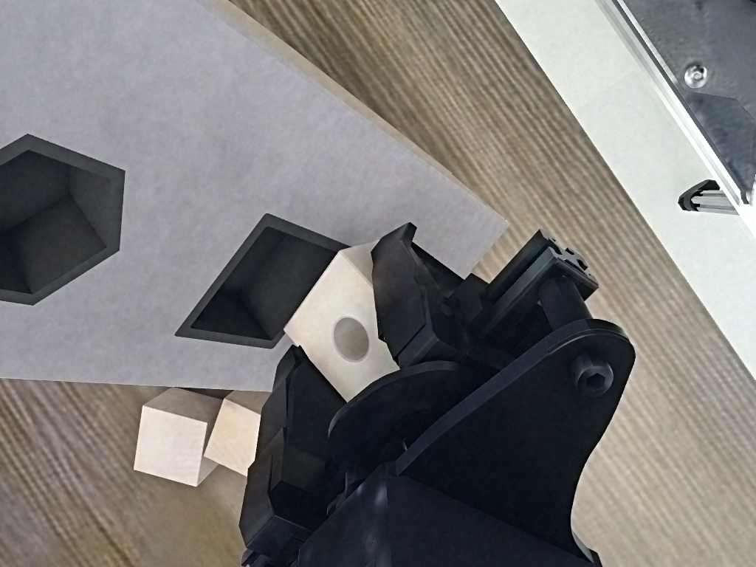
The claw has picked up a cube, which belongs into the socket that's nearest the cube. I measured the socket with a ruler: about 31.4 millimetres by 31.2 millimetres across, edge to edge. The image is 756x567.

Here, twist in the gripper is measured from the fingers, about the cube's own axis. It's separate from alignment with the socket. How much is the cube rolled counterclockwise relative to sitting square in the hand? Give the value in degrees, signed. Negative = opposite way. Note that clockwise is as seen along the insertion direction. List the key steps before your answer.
Across its leading end, its midline runs from (319, 315) to (375, 237)
Square in the fingers, that would run from (314, 317) to (380, 236)
So it's rolled about 9° counterclockwise
So: 9
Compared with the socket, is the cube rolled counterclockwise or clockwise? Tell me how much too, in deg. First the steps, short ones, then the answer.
Across its leading end, its midline runs from (319, 315) to (375, 237)
Matched to the socket, that would run from (309, 317) to (385, 236)
So it's rolled about 20° counterclockwise
So: counterclockwise, 20°
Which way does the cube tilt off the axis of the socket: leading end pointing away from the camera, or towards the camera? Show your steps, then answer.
Leading end at (346, 278)
10 mm back along its center line: (372, 307)
If it were straight, that would be at (370, 304)
The difference has a component of 4.1 px away from the camera
At about 1.94 px/mm, that's 4.1 / 1.94 = 2.1 mm
Its back end leans asin(2.1 / 10) = 12° that way, so its leading end points towards the camera
So: towards
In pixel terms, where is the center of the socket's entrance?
(269, 288)
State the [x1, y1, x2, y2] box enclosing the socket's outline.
[189, 225, 341, 340]
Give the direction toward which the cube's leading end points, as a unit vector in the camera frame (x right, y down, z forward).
[-0.64, -0.71, 0.29]
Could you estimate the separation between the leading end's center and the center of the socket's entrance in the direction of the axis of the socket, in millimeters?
11.7 mm
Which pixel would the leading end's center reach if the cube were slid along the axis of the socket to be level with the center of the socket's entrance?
(319, 249)
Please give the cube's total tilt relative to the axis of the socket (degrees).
12°
